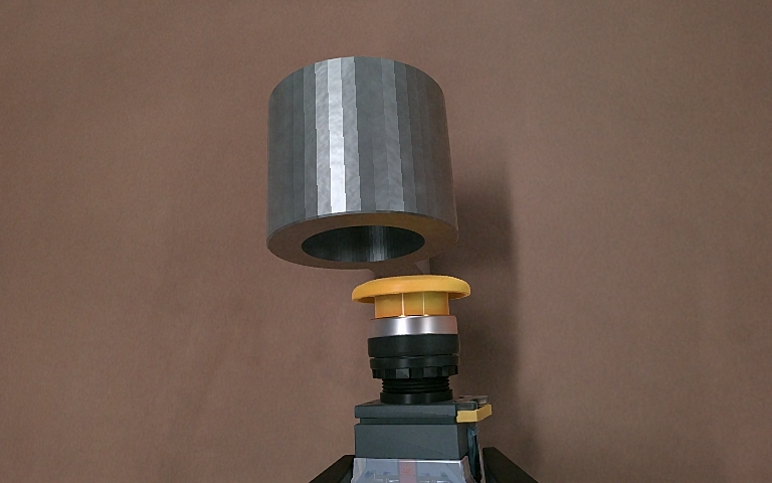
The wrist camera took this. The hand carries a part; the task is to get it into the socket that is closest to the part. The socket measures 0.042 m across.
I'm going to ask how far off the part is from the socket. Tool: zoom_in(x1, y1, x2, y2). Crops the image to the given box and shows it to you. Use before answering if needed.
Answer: zoom_in(180, 13, 650, 483)
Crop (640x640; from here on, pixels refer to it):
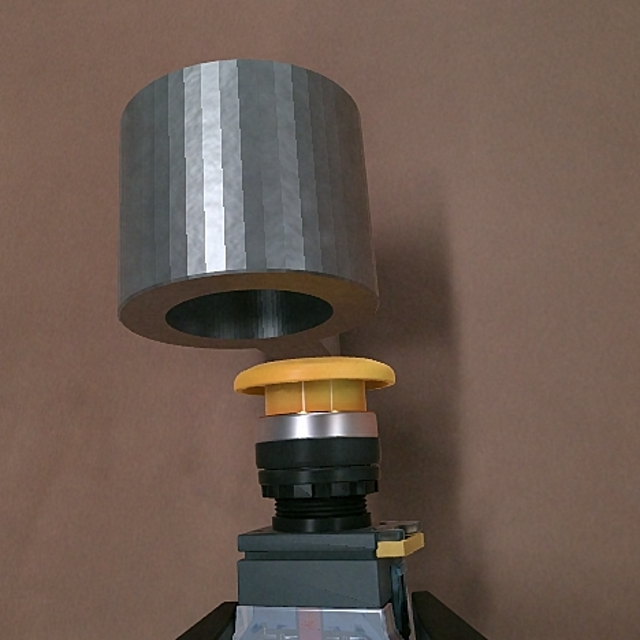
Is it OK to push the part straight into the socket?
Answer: Not yet. Tilt the part's rear end 5 degrees nearer to the camera, pivoting on its leading end. Move the part 15 mm to the left. Then guide it straight in.
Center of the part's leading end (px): [313, 362]
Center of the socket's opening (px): [249, 317]
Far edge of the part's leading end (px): [311, 371]
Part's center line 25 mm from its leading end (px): [319, 467]
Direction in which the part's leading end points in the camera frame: [-0.05, -0.98, 0.21]
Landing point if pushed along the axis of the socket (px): [309, 313]
